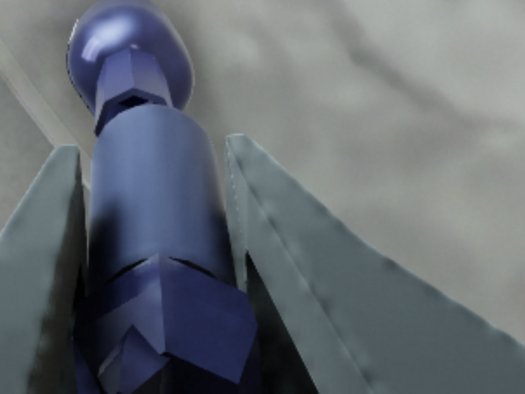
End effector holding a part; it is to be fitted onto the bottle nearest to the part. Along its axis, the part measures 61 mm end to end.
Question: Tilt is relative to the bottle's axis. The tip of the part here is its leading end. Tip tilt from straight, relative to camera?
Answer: 8° toward the camera.
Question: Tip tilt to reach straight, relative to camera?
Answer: 8° away from the camera.
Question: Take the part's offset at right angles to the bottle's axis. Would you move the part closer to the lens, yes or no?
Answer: No
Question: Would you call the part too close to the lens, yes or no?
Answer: Yes
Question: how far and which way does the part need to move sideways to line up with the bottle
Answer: 2.6 mm left
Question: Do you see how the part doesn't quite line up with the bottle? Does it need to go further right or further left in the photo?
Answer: It needs to go further left.
